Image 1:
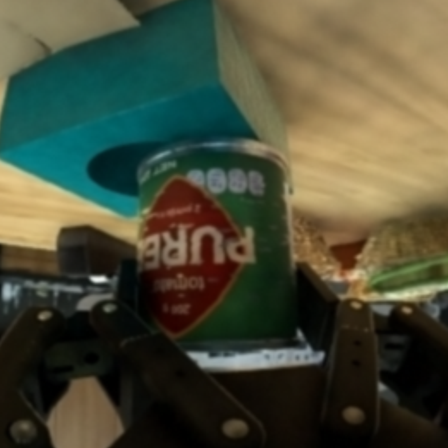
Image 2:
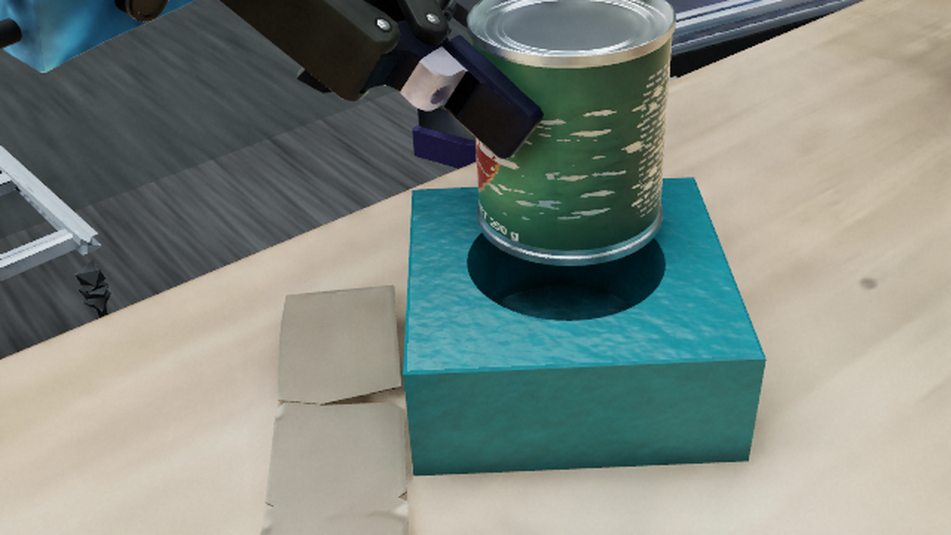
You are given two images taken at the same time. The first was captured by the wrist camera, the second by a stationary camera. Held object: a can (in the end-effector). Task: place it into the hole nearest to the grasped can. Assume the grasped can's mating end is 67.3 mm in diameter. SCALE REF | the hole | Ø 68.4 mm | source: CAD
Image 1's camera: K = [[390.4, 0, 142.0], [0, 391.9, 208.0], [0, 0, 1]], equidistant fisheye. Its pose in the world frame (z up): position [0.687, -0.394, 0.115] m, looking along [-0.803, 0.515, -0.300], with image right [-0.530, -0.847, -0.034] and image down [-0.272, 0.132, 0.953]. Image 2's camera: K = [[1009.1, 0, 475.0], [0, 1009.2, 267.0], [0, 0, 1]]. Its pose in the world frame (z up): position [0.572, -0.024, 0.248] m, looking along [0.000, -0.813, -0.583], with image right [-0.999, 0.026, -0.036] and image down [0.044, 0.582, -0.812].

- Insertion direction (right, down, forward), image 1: [0.03, -0.95, 0.30]
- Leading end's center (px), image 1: (212, 172)
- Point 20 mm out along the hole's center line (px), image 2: (566, 210)
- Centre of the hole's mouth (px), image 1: (159, 175)
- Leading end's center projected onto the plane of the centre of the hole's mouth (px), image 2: (568, 219)
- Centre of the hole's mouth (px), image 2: (565, 259)

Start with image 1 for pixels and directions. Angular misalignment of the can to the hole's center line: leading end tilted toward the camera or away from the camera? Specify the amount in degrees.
Away, 1.0°
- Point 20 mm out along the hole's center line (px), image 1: (158, 216)
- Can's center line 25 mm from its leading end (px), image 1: (214, 227)
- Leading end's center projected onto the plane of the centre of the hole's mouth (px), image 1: (212, 168)

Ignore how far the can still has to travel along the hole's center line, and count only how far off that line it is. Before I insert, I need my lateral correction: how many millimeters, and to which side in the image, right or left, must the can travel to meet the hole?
24.2 mm, left

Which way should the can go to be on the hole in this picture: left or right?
left
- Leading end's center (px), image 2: (569, 214)

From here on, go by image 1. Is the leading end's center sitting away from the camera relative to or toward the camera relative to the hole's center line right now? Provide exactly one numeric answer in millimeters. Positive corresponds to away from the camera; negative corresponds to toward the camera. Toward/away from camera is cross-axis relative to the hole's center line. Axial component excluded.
-7.6
